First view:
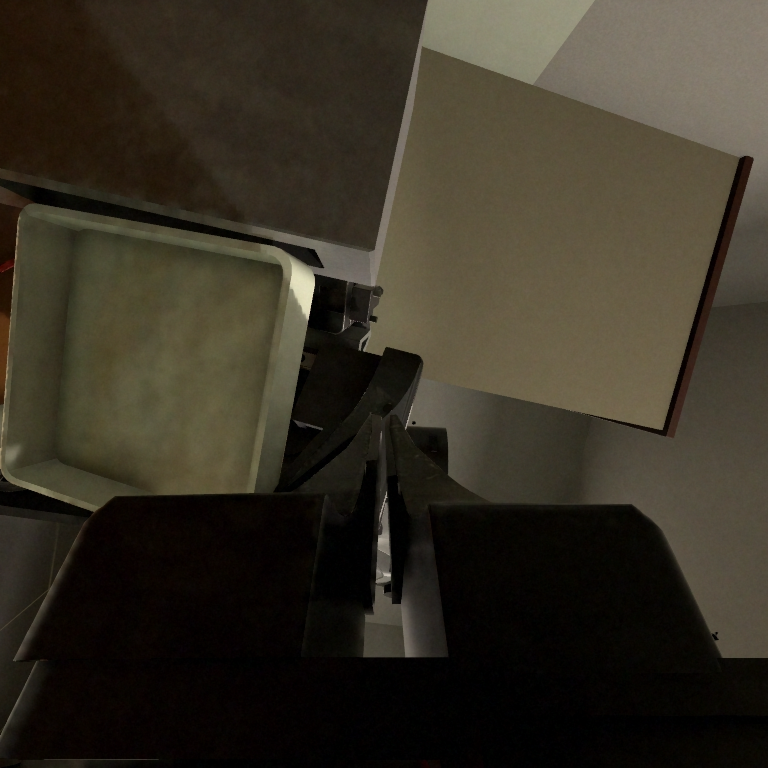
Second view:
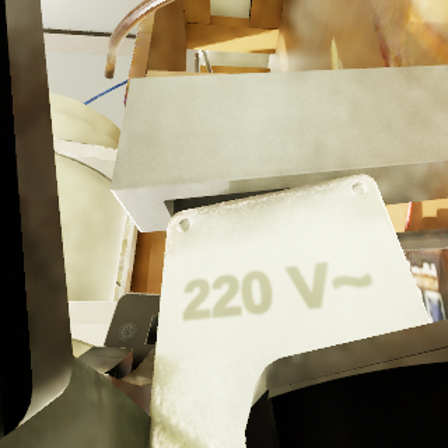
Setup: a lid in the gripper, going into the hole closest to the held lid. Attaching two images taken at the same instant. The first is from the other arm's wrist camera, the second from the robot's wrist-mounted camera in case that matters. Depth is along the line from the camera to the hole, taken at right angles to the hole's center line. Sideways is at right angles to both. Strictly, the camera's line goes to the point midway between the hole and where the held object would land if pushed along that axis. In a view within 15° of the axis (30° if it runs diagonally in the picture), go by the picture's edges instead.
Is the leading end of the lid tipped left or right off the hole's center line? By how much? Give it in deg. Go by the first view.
Left, 3 deg
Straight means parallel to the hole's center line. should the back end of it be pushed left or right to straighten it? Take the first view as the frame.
left
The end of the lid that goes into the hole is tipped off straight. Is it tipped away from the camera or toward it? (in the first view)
toward
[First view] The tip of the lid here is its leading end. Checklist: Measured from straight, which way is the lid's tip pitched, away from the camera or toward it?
The tip is pitched 4° toward the camera.
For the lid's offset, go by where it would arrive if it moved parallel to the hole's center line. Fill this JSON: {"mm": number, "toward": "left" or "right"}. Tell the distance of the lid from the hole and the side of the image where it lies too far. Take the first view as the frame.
{"mm": 1, "toward": "right"}
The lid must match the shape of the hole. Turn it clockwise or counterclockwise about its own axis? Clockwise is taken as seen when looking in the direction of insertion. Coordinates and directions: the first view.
Clockwise
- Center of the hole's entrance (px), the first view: (166, 225)
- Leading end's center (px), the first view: (171, 233)
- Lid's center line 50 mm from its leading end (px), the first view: (147, 411)
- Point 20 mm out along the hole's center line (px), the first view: (152, 300)
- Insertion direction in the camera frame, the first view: [0.21, -0.98, -0.05]
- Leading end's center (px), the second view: (273, 201)
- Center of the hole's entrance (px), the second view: (274, 200)
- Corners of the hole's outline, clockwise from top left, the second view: (162, 200), (375, 179), (364, 200), (172, 221)
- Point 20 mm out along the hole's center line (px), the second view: (280, 247)
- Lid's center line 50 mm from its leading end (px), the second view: (292, 339)
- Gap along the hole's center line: 1 mm
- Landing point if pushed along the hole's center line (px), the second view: (272, 198)
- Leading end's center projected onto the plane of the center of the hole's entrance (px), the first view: (171, 228)
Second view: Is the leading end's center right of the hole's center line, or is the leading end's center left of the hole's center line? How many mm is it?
0 mm
